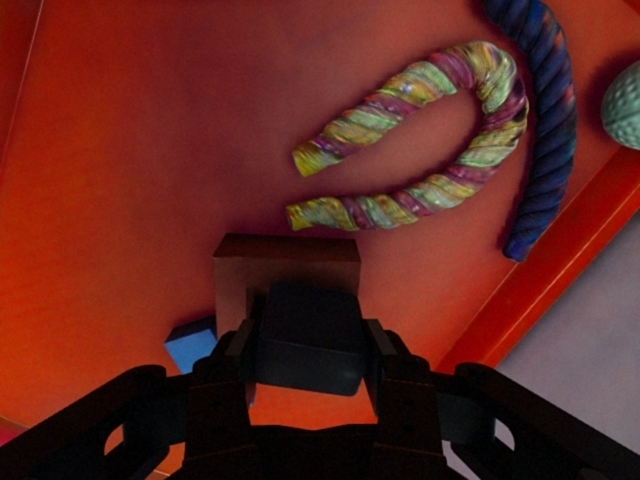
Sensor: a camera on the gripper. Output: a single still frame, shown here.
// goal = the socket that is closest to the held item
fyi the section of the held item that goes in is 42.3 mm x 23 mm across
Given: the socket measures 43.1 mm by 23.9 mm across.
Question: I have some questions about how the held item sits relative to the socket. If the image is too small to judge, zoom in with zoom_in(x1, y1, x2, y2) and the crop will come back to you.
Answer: zoom_in(220, 210, 430, 420)
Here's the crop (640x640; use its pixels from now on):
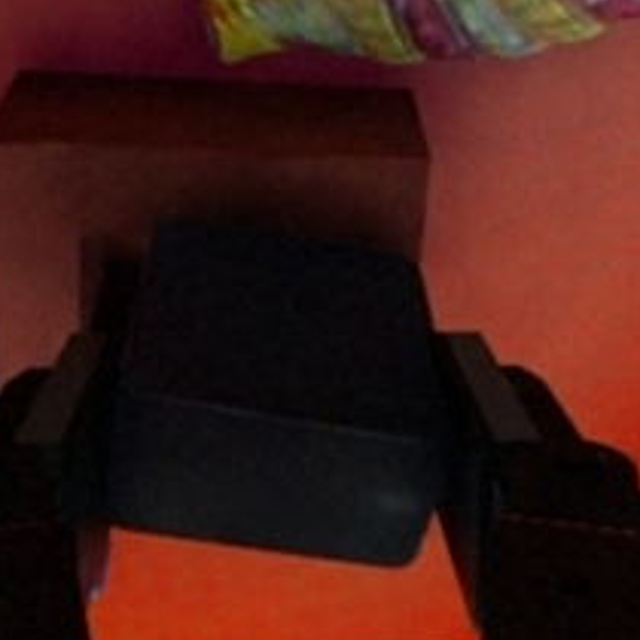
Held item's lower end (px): (274, 292)
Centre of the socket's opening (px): (212, 304)
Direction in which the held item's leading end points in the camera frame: [-0.03, -0.39, 0.92]
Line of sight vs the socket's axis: 33°
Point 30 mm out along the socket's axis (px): (198, 426)
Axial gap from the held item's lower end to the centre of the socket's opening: 2.5 mm
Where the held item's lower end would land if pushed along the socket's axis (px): (275, 284)
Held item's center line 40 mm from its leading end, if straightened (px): (271, 467)
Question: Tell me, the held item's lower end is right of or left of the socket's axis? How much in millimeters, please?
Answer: Right, 10.0 mm
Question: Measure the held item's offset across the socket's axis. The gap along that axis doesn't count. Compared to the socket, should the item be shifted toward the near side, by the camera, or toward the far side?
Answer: Toward the far side, 4.5 mm.
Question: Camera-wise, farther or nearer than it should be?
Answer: Nearer
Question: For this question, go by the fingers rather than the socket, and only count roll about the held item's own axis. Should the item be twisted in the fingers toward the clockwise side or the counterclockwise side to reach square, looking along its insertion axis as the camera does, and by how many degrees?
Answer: the counterclockwise side, 11 degrees
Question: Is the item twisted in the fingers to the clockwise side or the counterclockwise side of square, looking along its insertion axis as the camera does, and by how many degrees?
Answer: the clockwise side, 11 degrees
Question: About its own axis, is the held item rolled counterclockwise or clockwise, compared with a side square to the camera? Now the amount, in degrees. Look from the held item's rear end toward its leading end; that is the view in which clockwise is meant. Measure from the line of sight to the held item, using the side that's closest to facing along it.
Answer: Clockwise, 11°
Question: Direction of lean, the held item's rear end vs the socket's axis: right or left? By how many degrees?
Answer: Right, 1°
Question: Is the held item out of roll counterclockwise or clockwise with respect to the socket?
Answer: Clockwise
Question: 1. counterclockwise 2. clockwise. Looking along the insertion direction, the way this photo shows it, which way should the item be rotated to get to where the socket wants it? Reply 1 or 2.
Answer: 1
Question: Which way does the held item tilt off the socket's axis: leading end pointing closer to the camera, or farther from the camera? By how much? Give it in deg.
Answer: Closer, 1°
